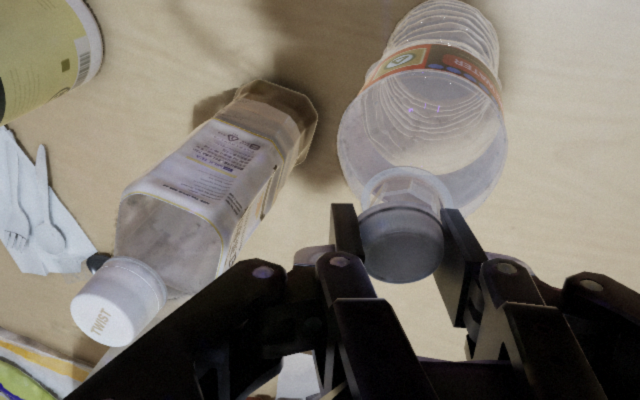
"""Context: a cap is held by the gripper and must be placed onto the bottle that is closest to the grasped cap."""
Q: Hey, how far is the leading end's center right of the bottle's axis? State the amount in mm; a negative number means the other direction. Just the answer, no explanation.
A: -1.5
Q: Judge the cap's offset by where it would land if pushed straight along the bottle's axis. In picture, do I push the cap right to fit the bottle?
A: Yes
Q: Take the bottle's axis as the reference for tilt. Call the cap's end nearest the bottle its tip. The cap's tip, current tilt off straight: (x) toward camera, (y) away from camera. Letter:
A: x
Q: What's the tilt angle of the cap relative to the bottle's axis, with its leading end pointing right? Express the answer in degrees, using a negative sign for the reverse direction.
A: -15
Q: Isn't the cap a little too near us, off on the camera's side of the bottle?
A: No
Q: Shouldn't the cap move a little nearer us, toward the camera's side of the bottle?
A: Yes
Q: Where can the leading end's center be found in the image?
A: (395, 233)
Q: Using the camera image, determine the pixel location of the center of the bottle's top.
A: (403, 220)
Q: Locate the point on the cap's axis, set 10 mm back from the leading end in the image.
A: (399, 255)
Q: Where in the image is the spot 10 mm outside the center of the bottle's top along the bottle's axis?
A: (399, 238)
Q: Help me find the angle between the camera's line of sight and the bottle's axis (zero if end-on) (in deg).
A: 34
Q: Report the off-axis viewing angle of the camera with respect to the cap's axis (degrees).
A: 43
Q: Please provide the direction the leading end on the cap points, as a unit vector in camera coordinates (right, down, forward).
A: [0.01, -0.63, 0.78]
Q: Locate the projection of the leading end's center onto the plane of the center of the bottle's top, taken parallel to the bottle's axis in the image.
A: (397, 226)
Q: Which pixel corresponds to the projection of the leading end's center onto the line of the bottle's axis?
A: (402, 227)
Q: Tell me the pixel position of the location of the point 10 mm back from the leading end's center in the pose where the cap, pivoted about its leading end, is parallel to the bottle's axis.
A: (391, 251)
